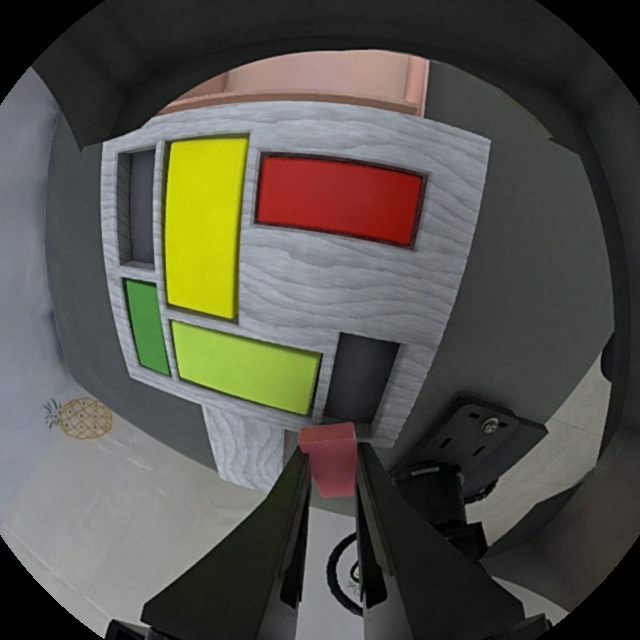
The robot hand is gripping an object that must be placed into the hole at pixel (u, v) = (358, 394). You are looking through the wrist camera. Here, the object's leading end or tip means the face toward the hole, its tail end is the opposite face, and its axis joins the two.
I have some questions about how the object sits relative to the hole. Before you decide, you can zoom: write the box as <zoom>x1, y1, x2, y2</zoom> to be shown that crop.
<zoom>240, 250, 550, 560</zoom>
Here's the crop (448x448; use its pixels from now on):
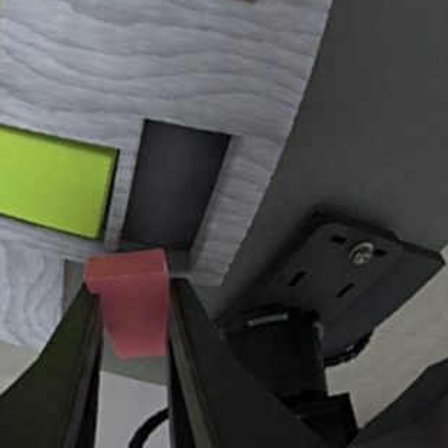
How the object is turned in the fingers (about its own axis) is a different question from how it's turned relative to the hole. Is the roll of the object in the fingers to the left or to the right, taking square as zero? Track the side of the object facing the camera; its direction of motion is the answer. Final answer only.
left
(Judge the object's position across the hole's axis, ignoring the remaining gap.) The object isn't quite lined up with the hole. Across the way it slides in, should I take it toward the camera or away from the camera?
toward
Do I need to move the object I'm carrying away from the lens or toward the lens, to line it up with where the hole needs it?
I need to move it toward the lens.
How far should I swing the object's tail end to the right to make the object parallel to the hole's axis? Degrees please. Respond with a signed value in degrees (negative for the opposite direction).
-7
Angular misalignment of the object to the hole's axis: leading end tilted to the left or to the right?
left
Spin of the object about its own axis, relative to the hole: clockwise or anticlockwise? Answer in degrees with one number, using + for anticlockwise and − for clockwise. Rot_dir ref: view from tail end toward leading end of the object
+19
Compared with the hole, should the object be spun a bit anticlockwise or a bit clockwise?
clockwise
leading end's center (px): (137, 300)
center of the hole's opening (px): (170, 208)
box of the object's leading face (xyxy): [86, 246, 177, 339]
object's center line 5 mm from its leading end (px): (137, 315)
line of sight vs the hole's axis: 41°
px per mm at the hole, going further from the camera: 3.1
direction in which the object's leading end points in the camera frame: [0.03, -0.43, 0.90]
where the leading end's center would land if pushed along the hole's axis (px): (140, 280)
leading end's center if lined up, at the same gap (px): (169, 229)
